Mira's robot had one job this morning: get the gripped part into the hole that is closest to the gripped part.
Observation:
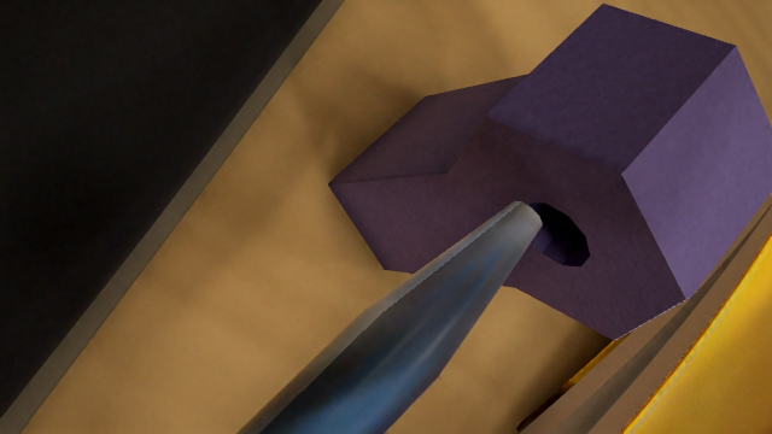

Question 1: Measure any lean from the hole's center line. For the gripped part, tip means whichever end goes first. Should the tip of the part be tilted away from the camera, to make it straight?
Yes
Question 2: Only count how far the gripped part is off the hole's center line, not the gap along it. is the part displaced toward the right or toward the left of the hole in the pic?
toward the left
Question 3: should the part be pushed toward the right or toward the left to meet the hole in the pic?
toward the right
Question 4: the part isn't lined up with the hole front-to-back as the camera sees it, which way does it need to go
back, away from the camera
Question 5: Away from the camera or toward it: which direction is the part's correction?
Away from the camera.
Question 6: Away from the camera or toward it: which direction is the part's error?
Toward the camera.
